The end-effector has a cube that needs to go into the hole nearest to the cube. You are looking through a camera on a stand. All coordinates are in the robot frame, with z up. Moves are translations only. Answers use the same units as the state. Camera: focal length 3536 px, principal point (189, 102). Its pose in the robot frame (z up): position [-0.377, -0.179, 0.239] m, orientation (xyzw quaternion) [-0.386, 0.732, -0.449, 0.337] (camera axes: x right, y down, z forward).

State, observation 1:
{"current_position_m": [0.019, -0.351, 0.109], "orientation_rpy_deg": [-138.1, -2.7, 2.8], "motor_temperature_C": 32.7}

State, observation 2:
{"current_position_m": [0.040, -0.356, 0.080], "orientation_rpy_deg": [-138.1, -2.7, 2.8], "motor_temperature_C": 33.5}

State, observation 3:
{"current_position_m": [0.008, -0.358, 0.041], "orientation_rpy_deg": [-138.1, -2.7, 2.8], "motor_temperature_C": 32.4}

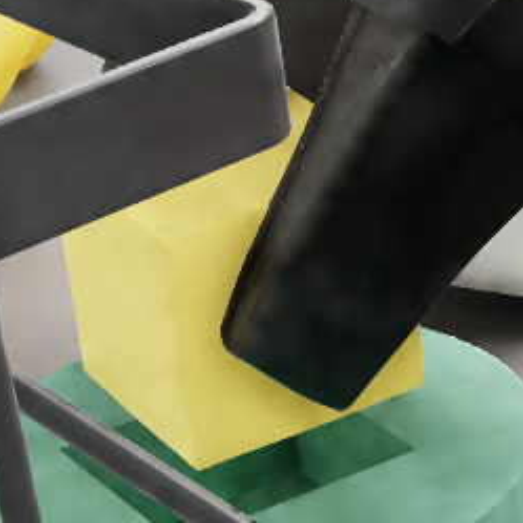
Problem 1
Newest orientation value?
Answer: [-138.1, -2.7, 2.8]

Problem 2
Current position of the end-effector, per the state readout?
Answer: [0.008, -0.358, 0.041]

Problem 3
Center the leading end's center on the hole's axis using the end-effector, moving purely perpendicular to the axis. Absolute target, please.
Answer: [0.005, -0.352, 0.041]

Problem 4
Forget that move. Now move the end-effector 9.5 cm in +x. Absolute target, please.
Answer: [0.103, -0.358, 0.041]
